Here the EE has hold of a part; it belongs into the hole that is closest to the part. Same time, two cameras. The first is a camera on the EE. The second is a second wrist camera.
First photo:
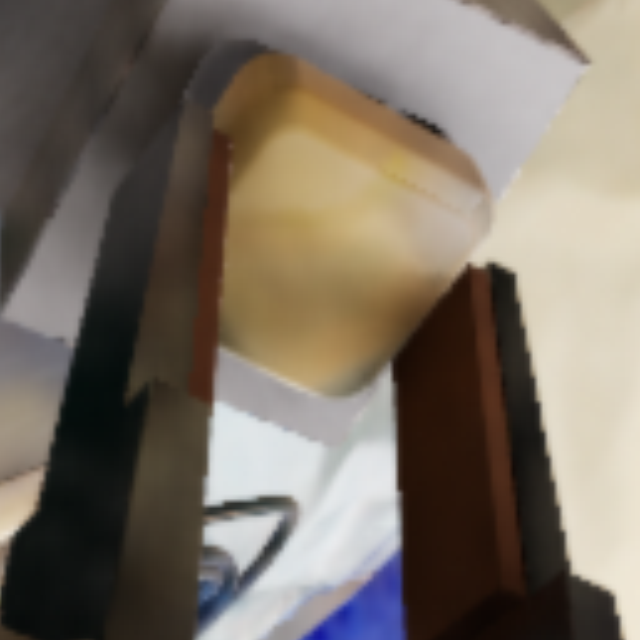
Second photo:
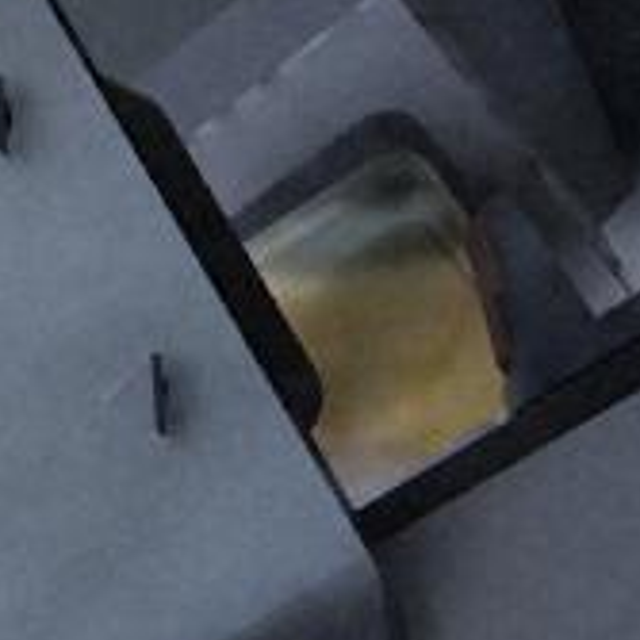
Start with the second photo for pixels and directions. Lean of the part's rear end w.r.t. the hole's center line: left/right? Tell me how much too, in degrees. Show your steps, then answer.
Leading end at (365,308)
10 mm back along its center line: (376,349)
If it were straight, that would be at (378,352)
The difference has a component of 1.2 px left
At about 8.53 px/mm, that's 1.2 / 8.53 = 0.1 mm
Its rear end leans asin(0.1 / 10) = 1° that way, so its leading end points right
So: left, 1 deg

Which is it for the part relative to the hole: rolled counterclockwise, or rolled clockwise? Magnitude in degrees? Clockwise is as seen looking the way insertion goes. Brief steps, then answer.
Across its leading end, its midline runs from (254,378) to (481,235)
Matched to the hole, that would run from (259,384) to (476,229)
So it's rolled about 4° clockwise
So: clockwise, 4 deg

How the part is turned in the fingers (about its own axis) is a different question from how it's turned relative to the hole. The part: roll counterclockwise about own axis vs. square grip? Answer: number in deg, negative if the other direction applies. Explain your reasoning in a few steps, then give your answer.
Across its leading end, its midline runs from (254,378) to (481,235)
Square in the fingers, that would run from (254,378) to (481,235)
So it's rolled about 0°
So: 0

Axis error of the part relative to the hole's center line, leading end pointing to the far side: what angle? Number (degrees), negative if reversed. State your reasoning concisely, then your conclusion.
If it were straight, the part would be seen about 33° from end-on
It's seen about 30° from end-on
Its rear end leans 33 - 30 = 3° to the near side, so its leading end points to the far side
So: +3

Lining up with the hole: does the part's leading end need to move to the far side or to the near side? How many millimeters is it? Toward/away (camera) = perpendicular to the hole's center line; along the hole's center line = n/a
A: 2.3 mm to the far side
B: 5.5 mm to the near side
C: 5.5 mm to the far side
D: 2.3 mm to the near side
D

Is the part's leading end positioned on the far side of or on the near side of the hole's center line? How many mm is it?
far side, 2.3 mm

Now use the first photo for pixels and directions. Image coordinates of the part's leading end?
(302,212)

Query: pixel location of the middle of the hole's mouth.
(279,206)

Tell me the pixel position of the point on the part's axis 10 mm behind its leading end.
(312,254)

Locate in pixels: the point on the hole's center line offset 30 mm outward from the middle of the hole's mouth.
(318,332)

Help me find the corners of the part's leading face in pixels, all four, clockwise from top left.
(260,33), (497,165), (339,369), (111,258)

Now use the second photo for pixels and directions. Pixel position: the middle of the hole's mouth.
(362,277)

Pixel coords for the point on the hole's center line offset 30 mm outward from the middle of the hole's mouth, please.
(406,418)

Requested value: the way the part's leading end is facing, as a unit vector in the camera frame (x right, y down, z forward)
[-0.06, -0.51, 0.86]

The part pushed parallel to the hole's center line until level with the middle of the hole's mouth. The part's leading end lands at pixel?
(360,294)

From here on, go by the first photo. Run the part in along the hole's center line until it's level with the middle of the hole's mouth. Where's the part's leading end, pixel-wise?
(298,199)

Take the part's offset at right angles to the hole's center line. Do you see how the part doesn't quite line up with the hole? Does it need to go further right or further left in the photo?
It needs to go further left.

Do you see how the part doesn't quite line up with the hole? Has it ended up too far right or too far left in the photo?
It's ended up too far right.
